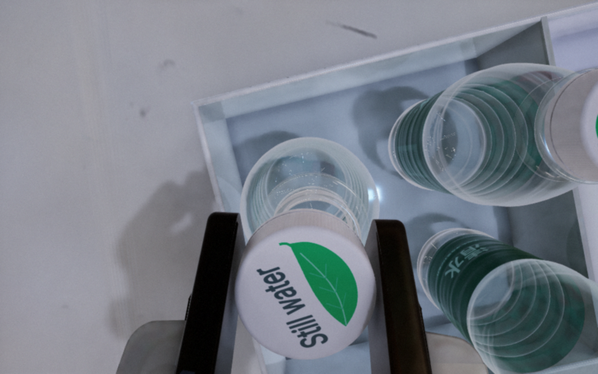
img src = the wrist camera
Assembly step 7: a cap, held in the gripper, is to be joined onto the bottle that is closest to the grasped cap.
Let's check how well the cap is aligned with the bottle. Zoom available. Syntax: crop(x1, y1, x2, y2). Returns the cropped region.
crop(160, 104, 430, 374)
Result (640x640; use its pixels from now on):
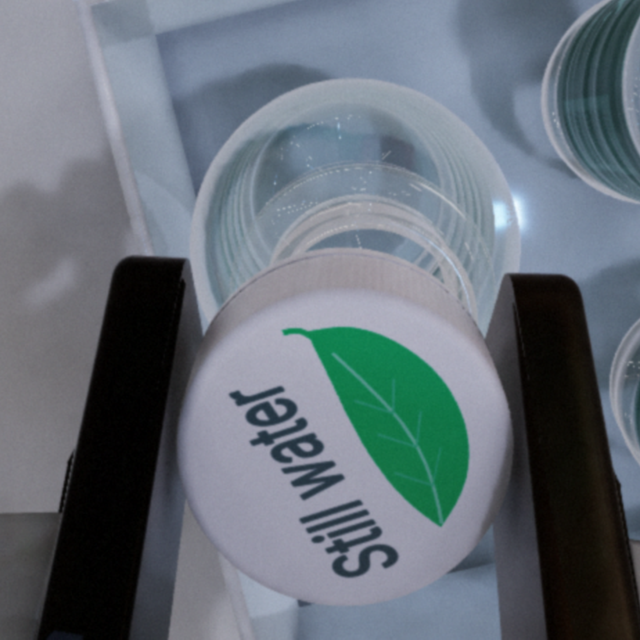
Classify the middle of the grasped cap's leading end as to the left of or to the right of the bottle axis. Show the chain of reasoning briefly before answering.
Leading end at (342, 393), bottle at (366, 324)
Gap along the axis ≈ 4.5 mm
Pushed straight on, it lands at (342, 382)
Its miss has a component of 23.9 px to the left
Scale that way ≈ 8.8 px/mm
Offset = 23.9 / 8.8 = 2.7 mm
Final answer: left
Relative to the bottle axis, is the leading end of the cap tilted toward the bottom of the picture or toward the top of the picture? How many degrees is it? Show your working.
Leading end at (342, 393)
10 mm back along its center line: (344, 431)
If it were straight, that would be at (343, 423)
The difference has a component of 8.0 px toward the bottom of the picture
At about 9.93 px/mm, that's 8.0 / 9.93 = 0.8 mm
Its back end leans asin(0.8 / 10) = 5° that way, so its leading end points toward the top of the picture
Final answer: 5° up
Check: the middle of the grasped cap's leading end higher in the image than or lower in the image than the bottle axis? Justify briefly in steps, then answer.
Leading end at (342, 393), bottle at (366, 324)
Gap along the axis ≈ 4.5 mm
Pushed straight on, it lands at (342, 382)
Its miss has a component of 58.0 px toward the bottom of the picture
Scale that way ≈ 8.65 px/mm
Offset = 58.0 / 8.65 = 6.7 mm
Final answer: lower
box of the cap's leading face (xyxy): [193, 247, 492, 532]
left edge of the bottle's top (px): (253, 323)
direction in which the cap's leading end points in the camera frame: [0.00, -0.16, 0.99]
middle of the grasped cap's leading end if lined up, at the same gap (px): (368, 333)
